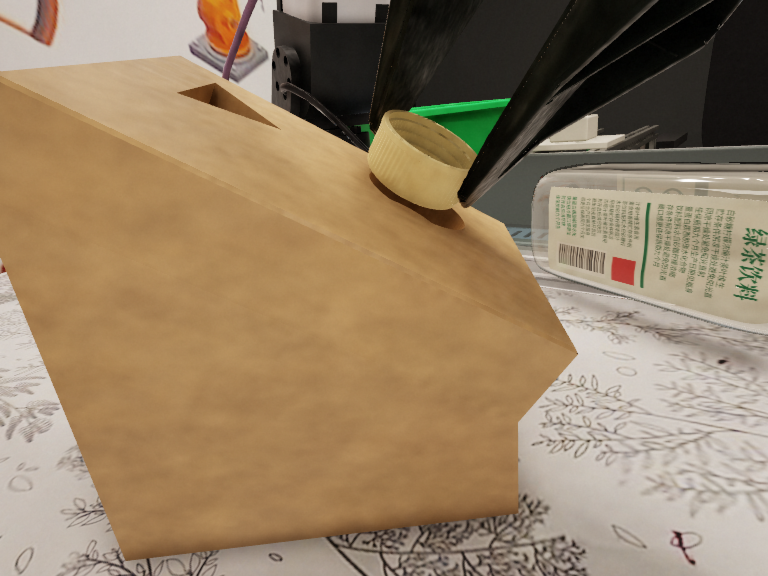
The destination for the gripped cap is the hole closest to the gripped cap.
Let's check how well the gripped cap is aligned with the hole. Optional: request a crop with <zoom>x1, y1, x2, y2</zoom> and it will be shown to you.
<zoom>310, 100, 520, 310</zoom>
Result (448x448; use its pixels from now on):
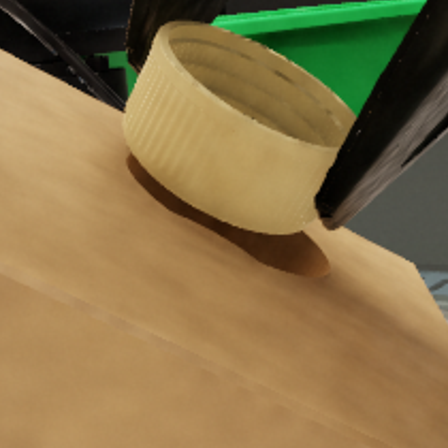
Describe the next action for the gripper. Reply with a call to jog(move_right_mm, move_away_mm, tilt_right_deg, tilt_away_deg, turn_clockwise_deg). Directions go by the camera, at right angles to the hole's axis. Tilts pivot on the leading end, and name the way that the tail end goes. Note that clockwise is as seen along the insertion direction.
jog(4.2, 0.1, 0, 10, 0)
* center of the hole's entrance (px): (230, 211)
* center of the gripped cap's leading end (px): (217, 171)
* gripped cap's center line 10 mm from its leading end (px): (252, 107)
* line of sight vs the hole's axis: 75.8°
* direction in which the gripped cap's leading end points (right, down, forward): [-0.42, 0.70, 0.58]
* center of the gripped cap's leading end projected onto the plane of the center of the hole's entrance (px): (203, 196)
